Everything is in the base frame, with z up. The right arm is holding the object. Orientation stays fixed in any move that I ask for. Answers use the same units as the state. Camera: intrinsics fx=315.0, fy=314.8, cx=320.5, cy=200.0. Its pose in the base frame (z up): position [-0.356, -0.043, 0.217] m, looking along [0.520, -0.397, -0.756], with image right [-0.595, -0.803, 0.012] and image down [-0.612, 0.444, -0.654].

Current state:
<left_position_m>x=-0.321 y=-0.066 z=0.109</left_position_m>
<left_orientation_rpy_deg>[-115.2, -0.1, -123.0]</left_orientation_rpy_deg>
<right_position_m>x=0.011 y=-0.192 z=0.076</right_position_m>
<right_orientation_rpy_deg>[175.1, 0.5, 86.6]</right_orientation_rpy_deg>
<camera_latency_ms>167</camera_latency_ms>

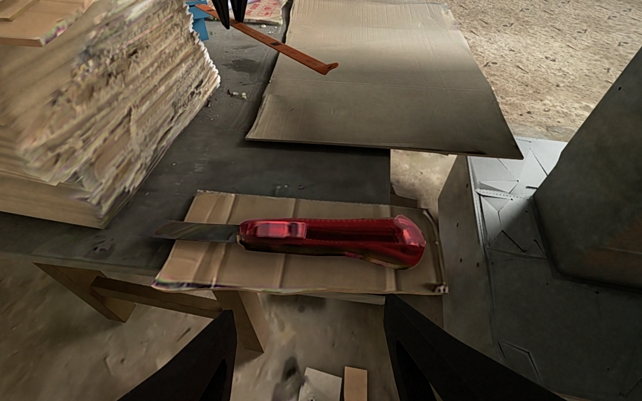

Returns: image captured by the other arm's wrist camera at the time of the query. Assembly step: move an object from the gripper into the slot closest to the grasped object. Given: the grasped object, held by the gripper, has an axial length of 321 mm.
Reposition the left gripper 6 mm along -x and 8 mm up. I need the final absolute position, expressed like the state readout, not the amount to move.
x=-0.327 y=-0.066 z=0.117

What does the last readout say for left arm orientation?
[-115.2, -0.1, -123.0]
